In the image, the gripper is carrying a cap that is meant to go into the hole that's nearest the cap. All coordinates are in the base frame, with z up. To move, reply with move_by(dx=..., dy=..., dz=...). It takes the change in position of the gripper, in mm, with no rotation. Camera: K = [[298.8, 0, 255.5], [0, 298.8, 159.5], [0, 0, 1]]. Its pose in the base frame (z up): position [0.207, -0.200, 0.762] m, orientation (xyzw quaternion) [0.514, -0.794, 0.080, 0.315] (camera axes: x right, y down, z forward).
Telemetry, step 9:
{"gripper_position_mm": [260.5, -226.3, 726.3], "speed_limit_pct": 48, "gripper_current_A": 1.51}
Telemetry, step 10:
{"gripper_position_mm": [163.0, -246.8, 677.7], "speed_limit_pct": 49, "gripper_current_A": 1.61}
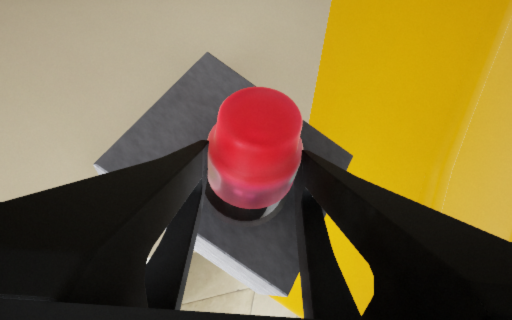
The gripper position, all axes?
[163.0, -246.8, 677.7]

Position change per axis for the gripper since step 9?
[-97.5, -20.5, -48.6]

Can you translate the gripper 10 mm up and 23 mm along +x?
move_by(dx=23.0, dy=0.0, dz=10.0)

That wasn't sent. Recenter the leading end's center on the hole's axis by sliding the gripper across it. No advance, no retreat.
move_by(dx=-0.3, dy=0.6, dz=0.2)
